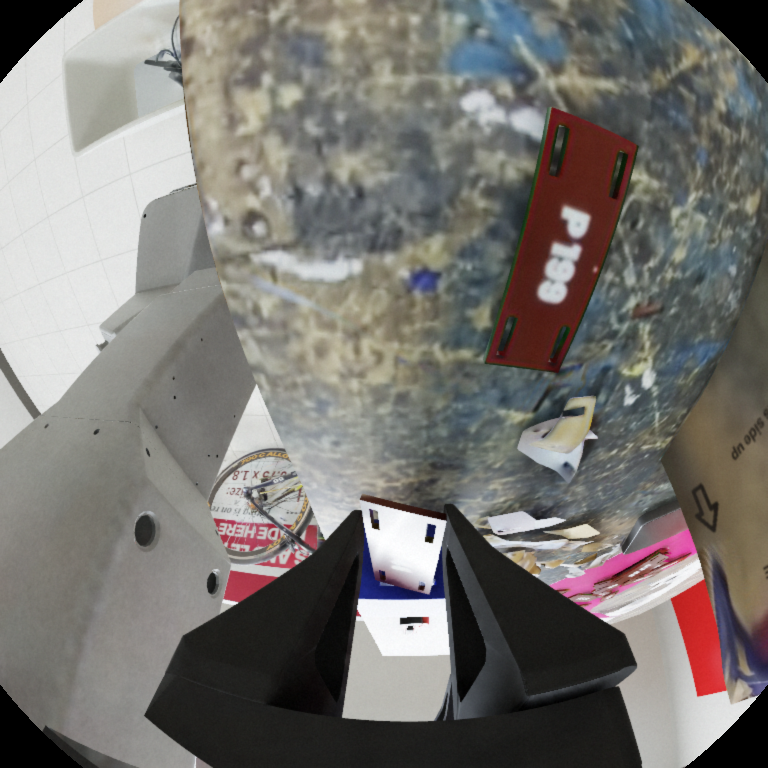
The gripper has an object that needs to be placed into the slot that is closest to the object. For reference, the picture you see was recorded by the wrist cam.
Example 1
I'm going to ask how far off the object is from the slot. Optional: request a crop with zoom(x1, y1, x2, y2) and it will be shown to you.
zoom(330, 450, 480, 600)
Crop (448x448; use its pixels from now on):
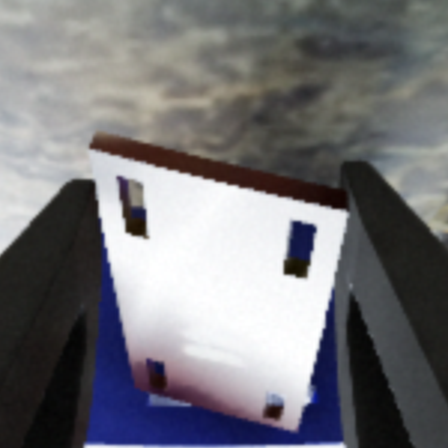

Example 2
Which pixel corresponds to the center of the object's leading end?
(217, 404)

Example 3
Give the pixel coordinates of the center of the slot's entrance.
(232, 396)

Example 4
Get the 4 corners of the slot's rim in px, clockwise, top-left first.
(148, 387), (316, 385), (317, 403), (148, 405)

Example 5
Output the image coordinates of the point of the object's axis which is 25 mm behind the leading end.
(217, 355)

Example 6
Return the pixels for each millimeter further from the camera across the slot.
5.2

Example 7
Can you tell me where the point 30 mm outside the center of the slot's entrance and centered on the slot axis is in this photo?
(238, 343)

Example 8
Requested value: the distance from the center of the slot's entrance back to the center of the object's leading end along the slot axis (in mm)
2.6

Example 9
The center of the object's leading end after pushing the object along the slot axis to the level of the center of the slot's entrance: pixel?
(217, 408)

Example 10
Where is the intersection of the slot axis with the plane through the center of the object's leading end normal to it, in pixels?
(233, 392)

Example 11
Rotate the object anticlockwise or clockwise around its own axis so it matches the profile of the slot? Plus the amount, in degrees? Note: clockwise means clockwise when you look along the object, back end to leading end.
17.1° anticlockwise

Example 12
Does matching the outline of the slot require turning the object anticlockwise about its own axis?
Yes

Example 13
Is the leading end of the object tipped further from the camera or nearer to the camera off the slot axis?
Nearer

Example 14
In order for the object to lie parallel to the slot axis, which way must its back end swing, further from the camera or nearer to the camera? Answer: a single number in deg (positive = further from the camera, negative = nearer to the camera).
-2.6

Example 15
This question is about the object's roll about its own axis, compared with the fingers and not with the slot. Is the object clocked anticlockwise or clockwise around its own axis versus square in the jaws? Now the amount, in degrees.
16.1° clockwise

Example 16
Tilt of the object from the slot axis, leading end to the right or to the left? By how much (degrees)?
0.8° right

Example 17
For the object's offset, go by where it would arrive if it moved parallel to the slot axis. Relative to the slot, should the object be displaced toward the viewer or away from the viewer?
Away from the viewer

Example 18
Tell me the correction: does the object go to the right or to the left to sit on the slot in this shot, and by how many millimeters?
To the right, 2.6 millimeters

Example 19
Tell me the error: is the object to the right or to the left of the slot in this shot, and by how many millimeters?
To the left, 2.6 millimeters
